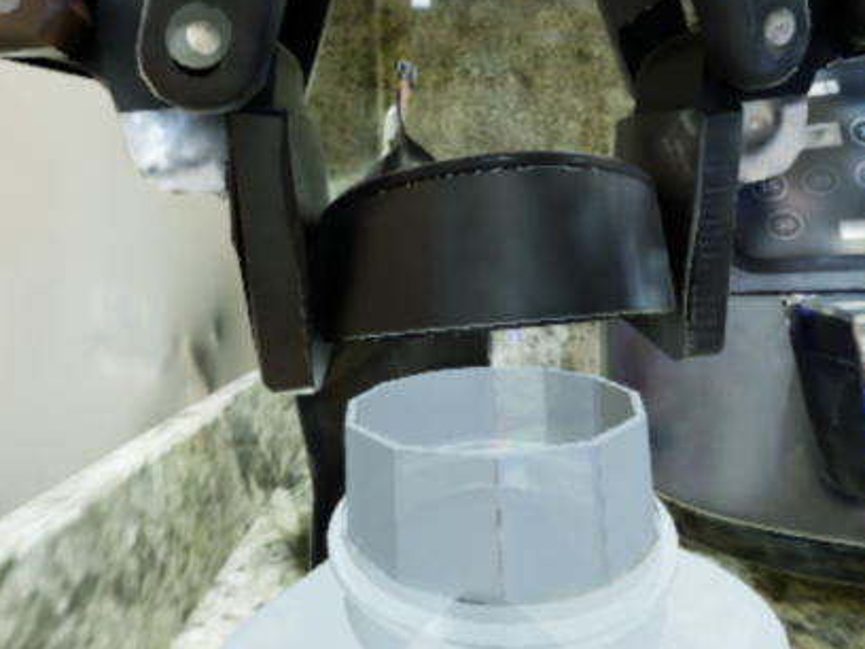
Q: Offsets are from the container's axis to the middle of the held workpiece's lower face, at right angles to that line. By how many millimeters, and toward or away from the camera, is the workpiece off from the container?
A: 3.7 mm toward the camera.
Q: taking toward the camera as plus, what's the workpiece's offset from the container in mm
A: +3.7 mm
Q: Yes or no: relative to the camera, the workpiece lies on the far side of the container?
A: No
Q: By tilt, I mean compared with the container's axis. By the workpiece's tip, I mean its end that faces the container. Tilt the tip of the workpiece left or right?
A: Left
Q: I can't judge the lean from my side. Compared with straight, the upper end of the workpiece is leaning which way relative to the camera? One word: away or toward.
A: away
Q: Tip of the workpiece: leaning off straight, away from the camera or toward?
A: Toward
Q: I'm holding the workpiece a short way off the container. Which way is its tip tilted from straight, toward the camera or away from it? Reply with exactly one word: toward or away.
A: toward
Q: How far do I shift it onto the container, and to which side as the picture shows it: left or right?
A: 1.1 mm to the left
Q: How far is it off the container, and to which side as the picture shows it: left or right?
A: 1.1 mm to the right
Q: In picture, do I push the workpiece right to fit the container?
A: No
